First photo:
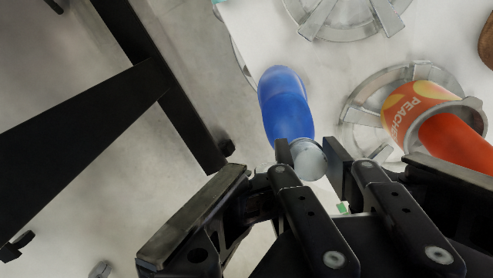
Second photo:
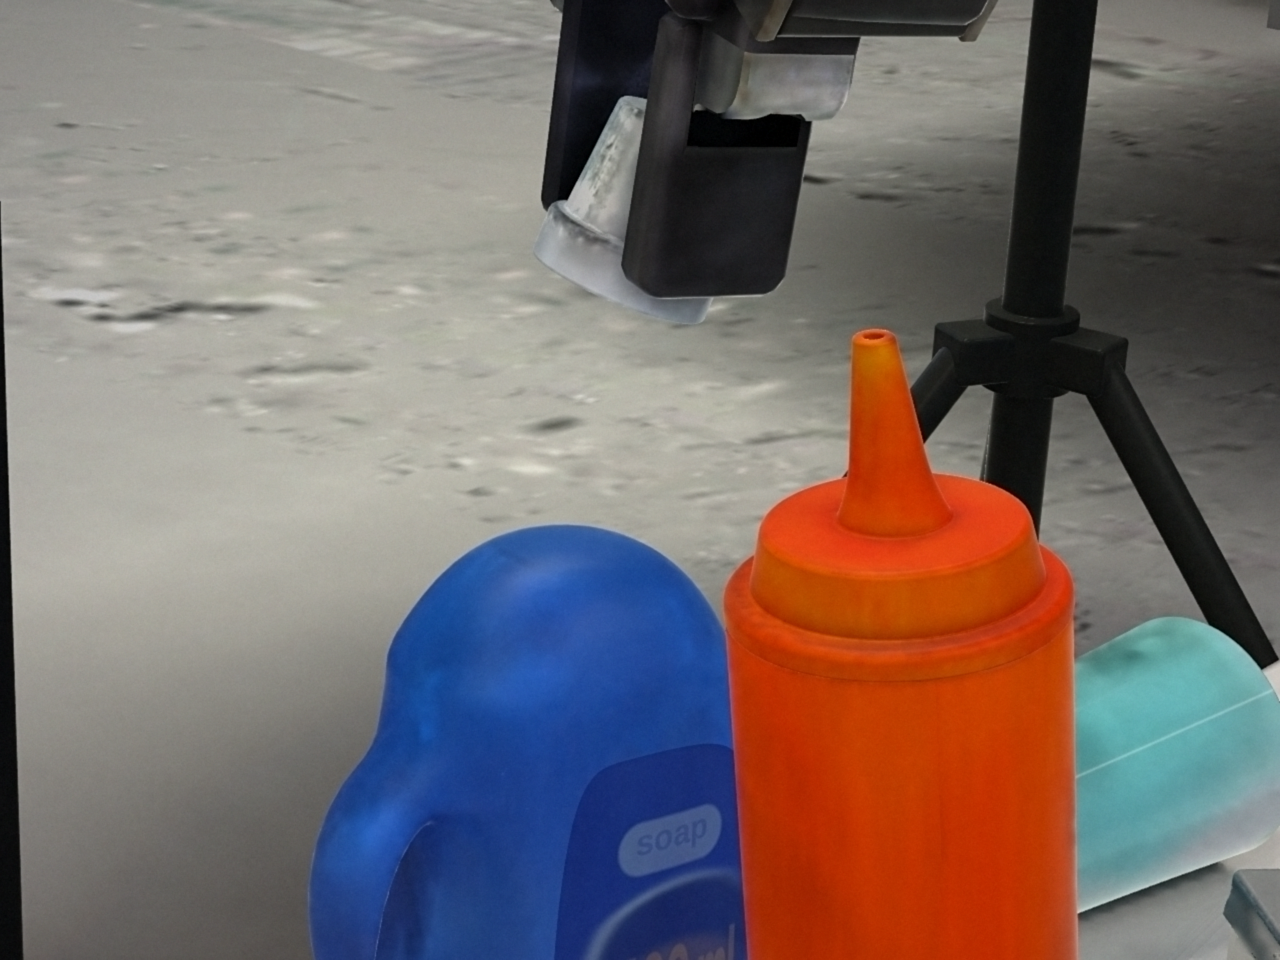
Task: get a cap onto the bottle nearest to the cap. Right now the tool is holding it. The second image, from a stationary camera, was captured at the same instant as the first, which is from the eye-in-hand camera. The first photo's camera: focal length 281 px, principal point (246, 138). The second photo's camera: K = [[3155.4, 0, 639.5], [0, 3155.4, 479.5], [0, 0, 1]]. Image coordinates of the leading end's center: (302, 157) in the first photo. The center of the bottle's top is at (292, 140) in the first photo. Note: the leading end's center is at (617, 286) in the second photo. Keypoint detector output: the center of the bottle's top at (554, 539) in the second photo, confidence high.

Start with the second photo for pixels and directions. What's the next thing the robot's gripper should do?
Tilt the cap's rear end 19 degrees to the left and 6 degrees nearer to the camera, pivoting on its leading end. Shift the cap 6.9 mm to the left. Then guide it straight on.
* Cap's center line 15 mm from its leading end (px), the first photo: (307, 161)
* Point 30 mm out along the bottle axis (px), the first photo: (296, 160)
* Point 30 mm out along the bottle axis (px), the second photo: (564, 337)
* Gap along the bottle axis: 37.6 mm
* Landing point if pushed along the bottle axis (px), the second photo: (603, 540)
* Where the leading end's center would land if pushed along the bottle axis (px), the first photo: (295, 132)
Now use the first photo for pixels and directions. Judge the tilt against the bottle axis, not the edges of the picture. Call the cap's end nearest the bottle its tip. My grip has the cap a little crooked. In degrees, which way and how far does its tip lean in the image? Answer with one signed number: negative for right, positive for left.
7°
